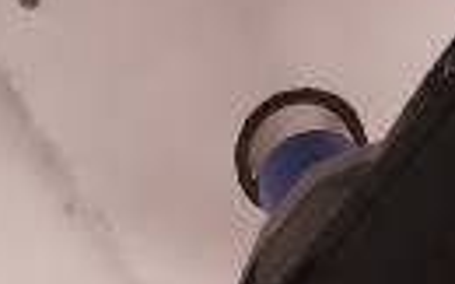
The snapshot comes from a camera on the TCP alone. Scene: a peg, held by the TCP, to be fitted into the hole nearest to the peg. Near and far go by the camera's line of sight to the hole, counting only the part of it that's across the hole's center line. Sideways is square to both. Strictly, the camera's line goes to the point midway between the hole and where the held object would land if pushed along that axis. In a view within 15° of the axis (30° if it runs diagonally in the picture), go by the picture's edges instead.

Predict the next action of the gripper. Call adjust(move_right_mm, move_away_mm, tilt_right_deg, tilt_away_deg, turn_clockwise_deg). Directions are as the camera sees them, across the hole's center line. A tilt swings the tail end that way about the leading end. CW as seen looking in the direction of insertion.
adjust(0.2, 4.5, 1, -4, 0)
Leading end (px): [315, 183]
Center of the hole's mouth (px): [302, 155]
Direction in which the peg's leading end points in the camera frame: [-0.12, -0.18, 0.98]
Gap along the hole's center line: 31.8 mm
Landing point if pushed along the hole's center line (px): [288, 132]
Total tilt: 4°
